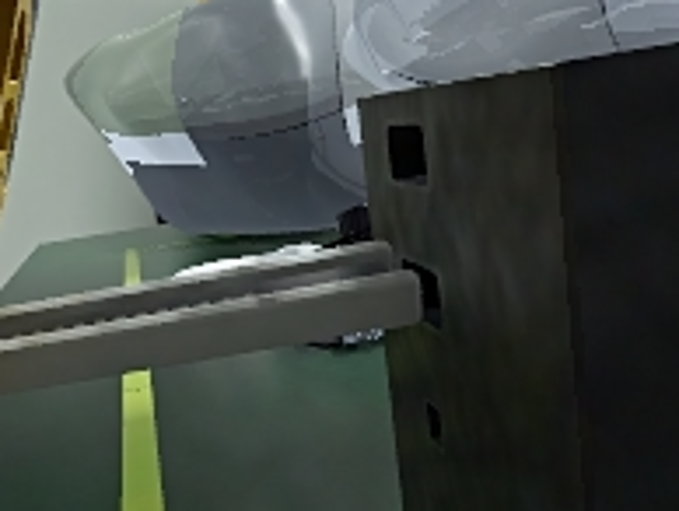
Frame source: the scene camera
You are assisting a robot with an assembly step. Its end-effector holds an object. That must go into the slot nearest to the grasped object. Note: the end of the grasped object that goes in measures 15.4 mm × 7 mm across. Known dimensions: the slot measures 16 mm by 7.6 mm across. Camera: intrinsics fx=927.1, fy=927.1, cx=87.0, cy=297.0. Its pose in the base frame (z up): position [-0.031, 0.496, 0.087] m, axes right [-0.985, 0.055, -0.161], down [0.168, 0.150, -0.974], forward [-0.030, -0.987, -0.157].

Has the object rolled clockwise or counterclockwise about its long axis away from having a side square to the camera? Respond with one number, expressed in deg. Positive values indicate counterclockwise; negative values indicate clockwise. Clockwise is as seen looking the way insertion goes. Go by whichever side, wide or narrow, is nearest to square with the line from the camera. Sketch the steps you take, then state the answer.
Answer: Across its leading end, its midline runs from (404, 253) to (408, 302)
Square to the camera, that would run from (401, 252) to (411, 304)
So it's rolled about 24° clockwise
Answer: -24
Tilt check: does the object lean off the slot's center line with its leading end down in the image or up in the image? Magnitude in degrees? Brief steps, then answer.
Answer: Leading end at (406, 278)
50 mm back along its center line: (31, 344)
If it were straight, that would be at (29, 335)
The difference has a component of 9.0 px down in the image
At about 7.45 px/mm, that's 9.0 / 7.45 = 1.2 mm
Its tail end leans asin(1.2 / 50) = 1° that way, so its leading end points up in the image
Answer: Up, 1 deg
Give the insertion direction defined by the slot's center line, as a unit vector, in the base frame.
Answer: [-1.00, 0.10, 0.00]
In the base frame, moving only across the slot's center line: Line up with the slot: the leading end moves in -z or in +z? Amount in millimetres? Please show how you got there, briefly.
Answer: Move down in the image ≈ 2.2 mm, along [0.02, 0.20, -0.98]
Move away from the camera ≈ 4.5 mm, along [-0.10, -0.98, -0.20]
z: 2.2 × -0.98 + 4.5 × -0.2 = -3.1 mm
Answer: -z, 3.1 mm
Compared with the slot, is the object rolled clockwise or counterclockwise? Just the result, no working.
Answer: Clockwise
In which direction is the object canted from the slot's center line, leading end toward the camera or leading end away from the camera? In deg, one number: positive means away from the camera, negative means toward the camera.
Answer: -1
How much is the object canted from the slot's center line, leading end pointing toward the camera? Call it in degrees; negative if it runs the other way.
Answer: 1
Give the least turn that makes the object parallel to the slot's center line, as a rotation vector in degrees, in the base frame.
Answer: [0, -2, 1]
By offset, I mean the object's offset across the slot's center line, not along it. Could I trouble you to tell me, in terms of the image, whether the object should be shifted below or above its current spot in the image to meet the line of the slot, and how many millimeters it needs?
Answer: Below, 2.2 mm
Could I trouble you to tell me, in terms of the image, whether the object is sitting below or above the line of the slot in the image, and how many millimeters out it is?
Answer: Above, 2.2 mm
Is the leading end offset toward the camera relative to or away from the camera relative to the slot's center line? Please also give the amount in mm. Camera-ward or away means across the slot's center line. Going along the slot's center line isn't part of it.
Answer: Toward, 4.5 mm
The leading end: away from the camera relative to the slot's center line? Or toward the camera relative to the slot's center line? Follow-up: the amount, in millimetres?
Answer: Toward, 4.5 mm
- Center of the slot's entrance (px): (420, 292)
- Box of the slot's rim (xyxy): [400, 257, 443, 332]
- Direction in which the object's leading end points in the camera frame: [0.98, -0.18, -0.08]
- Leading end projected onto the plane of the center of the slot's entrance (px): (427, 275)
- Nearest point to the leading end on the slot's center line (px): (399, 295)
